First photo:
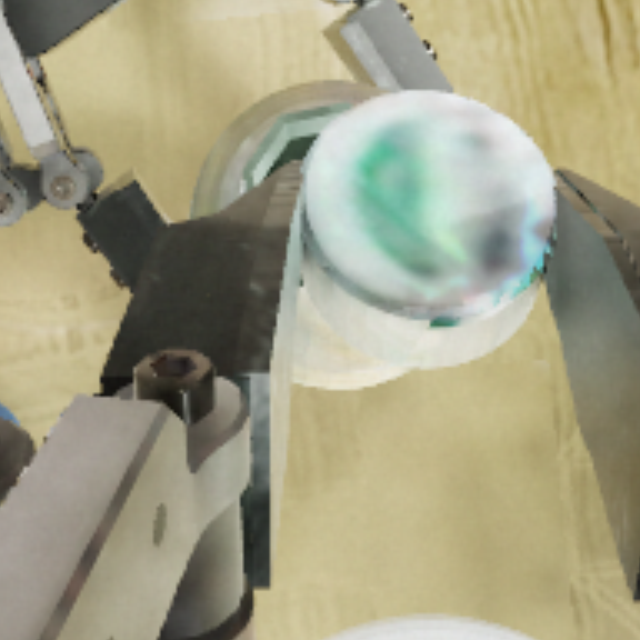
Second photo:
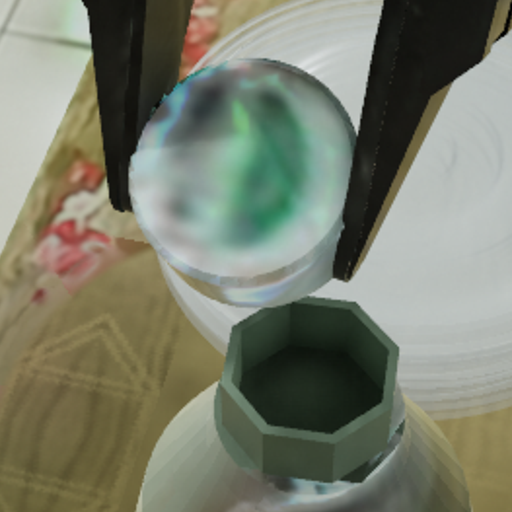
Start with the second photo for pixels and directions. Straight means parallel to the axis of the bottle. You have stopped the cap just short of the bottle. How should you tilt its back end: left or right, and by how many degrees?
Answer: Right, 9°
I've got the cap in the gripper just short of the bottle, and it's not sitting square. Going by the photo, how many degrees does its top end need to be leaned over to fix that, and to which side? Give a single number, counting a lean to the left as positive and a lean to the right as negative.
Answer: -9°
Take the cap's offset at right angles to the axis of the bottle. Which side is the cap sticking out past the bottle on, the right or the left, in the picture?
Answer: left
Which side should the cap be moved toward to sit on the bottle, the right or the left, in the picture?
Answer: right
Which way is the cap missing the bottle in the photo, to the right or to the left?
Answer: It's missing it to the left.
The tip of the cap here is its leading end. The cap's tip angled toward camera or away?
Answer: away
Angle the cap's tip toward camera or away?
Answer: toward
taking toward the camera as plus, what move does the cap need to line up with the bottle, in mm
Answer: +14 mm
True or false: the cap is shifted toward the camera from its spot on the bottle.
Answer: False
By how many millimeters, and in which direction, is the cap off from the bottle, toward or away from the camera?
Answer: 14 mm away from the camera
